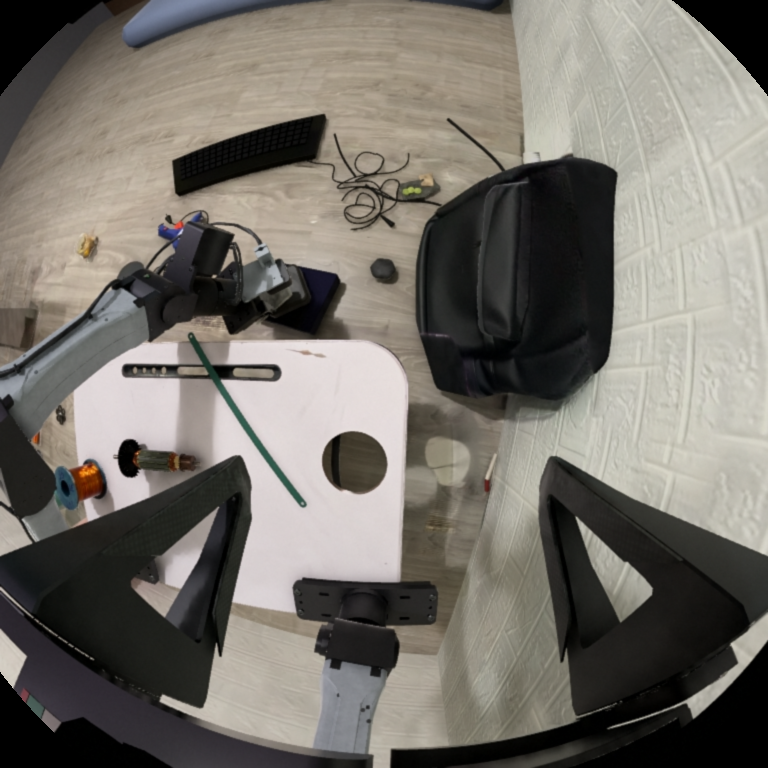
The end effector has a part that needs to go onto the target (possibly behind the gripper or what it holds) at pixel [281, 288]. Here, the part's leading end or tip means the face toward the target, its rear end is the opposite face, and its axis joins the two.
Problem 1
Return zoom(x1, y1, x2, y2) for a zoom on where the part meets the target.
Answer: zoom(210, 220, 350, 360)
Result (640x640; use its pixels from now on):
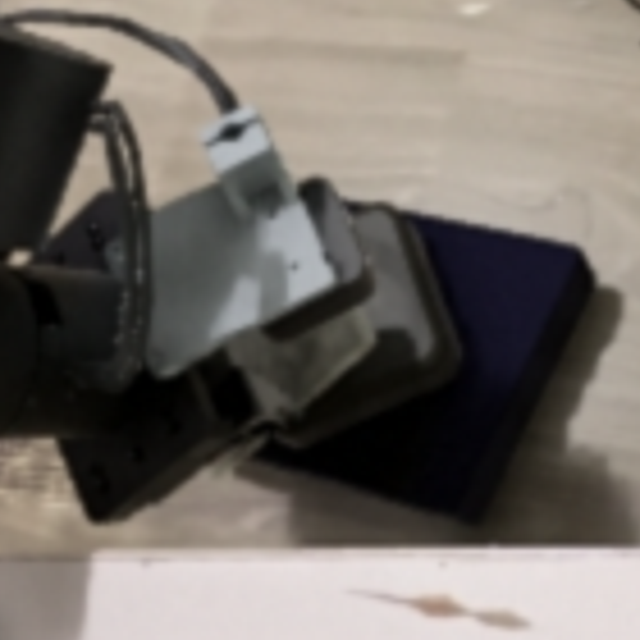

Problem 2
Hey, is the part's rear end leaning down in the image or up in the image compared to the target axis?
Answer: Down

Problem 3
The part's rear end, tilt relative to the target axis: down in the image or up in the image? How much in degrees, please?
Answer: Down, 12 degrees

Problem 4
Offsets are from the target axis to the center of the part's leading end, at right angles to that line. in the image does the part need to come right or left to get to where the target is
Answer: right

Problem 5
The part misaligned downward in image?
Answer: Yes

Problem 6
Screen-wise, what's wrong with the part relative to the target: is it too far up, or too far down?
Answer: It's too far down on the screen.

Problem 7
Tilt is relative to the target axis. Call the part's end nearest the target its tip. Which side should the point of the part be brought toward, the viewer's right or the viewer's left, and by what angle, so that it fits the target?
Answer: The viewer's left, 21°

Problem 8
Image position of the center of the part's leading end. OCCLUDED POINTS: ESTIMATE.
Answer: (272, 359)

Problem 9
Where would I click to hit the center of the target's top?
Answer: (327, 313)

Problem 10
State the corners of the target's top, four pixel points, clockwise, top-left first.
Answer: (215, 274), (391, 191), (448, 356), (266, 438)

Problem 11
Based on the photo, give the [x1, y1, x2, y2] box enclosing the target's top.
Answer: [215, 191, 448, 438]

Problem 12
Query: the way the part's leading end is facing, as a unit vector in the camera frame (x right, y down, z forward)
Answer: [0.39, -0.22, 0.90]

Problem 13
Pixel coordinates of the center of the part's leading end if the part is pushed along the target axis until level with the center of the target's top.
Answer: (300, 377)
